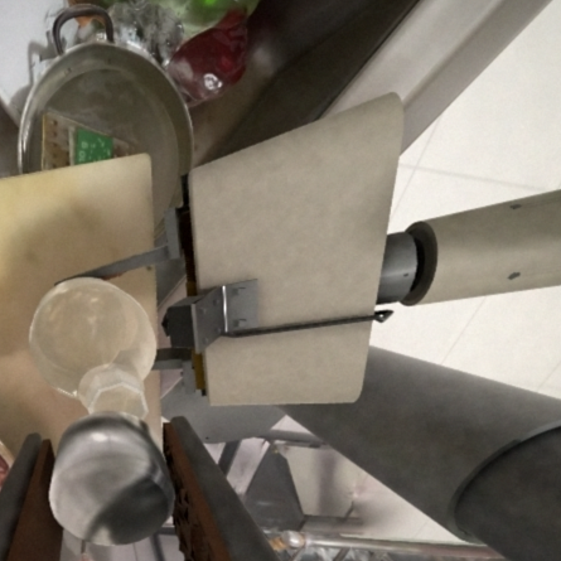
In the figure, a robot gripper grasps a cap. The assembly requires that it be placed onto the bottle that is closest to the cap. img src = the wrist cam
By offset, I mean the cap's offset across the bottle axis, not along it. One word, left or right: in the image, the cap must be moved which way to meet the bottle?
right

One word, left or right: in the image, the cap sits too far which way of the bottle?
left

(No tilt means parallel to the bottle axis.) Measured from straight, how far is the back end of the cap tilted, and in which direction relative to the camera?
3°, away from the camera

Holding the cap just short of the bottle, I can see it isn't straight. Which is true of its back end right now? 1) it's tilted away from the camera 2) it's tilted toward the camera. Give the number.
1

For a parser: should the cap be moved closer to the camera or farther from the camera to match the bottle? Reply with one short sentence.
It should be moved farther from the camera.

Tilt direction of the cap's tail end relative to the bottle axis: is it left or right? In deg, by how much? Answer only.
Left, 6°

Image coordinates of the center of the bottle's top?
(118, 410)

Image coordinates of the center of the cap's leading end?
(108, 454)

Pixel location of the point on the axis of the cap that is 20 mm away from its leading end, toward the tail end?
(111, 510)

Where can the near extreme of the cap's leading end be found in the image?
(96, 411)

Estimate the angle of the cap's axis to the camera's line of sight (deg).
40°

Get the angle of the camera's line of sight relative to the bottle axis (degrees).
29°

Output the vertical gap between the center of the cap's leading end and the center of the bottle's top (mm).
35 mm

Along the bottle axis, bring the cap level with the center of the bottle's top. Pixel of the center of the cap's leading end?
(98, 402)

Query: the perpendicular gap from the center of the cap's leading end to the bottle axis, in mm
9 mm
